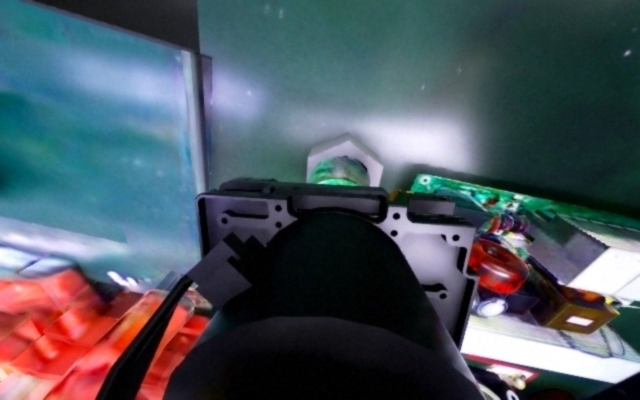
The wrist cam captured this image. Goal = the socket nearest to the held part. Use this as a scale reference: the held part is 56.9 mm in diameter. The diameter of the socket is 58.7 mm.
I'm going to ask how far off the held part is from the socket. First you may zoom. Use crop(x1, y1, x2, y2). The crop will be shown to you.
crop(280, 120, 420, 260)
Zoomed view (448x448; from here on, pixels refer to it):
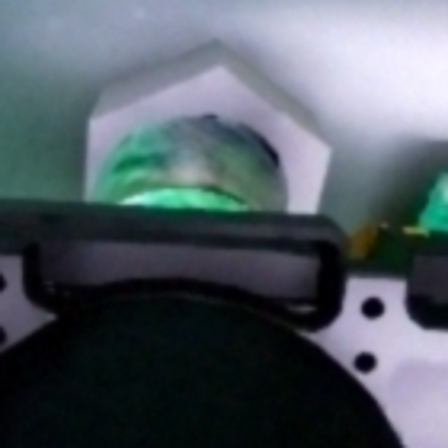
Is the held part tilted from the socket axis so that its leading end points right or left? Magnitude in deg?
right, 1°
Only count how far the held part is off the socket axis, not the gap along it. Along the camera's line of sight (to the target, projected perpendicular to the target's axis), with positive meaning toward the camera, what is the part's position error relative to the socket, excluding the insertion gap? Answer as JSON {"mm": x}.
{"mm": 8.4}
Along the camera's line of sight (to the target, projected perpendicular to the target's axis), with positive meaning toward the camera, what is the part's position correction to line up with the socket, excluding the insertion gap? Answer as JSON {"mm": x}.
{"mm": -8.4}
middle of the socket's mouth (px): (199, 199)
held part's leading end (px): (187, 207)
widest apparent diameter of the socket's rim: 176 px
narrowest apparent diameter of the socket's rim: 161 px
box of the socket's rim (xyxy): [112, 113, 289, 276]
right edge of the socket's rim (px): (289, 199)
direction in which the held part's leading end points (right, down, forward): [0.11, -0.48, 0.87]
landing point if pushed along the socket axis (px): (188, 176)
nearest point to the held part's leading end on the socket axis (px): (200, 232)
